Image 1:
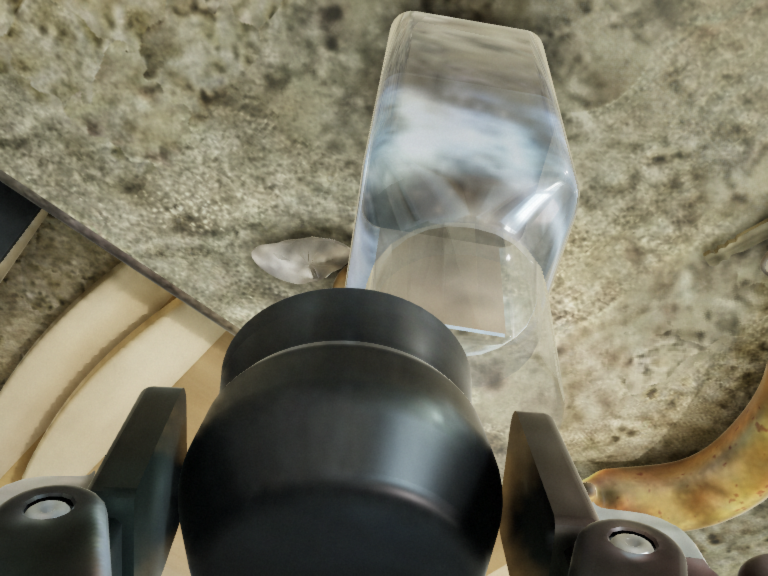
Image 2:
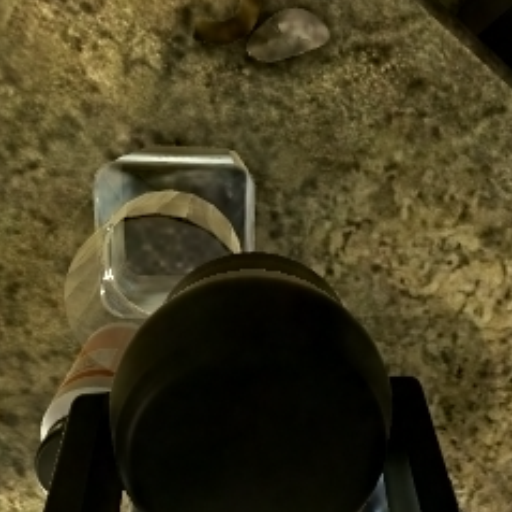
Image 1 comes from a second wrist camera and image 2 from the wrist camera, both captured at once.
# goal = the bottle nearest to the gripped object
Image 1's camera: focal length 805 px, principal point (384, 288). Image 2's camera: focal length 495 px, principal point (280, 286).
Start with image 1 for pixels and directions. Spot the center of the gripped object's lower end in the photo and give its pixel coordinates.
(346, 387)
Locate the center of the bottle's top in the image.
(455, 416)
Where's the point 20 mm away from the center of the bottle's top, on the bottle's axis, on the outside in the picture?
(455, 493)
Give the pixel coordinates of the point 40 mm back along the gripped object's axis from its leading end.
(338, 569)
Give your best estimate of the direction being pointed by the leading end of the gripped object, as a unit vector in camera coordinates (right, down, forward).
[0.00, -0.59, 0.81]
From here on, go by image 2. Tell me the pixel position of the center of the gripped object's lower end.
(253, 347)
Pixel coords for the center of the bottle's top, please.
(158, 304)
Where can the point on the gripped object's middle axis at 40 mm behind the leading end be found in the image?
(252, 452)
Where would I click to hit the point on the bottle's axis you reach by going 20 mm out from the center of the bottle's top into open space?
(147, 339)
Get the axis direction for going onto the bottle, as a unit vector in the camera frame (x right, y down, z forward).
[-0.12, -0.32, 0.94]
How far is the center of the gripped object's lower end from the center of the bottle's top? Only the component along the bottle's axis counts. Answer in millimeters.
5.7 mm
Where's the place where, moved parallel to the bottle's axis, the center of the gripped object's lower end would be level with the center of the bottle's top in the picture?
(251, 337)
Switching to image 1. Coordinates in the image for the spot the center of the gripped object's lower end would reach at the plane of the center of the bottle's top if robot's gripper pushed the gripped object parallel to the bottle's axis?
(350, 367)
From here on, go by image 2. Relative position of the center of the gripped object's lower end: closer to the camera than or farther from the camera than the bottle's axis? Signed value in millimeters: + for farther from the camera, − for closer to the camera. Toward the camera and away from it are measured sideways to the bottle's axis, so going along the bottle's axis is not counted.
7.7
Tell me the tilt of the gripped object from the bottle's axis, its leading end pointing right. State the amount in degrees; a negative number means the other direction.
4
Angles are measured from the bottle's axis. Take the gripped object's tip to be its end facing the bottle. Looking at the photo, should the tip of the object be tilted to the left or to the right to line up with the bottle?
To the left.
